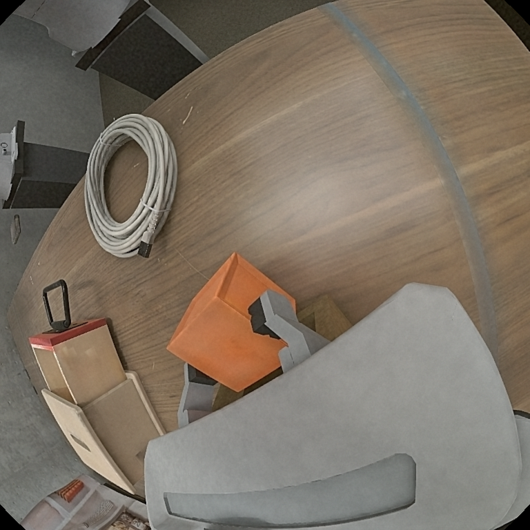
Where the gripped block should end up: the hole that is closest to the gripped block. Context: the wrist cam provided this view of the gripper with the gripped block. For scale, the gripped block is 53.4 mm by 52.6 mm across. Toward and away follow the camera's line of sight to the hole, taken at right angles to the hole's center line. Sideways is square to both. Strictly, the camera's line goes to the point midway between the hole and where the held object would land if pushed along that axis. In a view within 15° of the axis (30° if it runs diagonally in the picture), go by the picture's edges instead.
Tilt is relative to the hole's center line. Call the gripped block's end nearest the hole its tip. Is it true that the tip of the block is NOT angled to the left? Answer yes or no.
yes
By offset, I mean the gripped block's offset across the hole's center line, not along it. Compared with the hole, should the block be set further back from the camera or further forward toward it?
Further forward
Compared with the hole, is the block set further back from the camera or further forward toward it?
Further back
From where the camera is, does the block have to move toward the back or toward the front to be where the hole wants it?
front
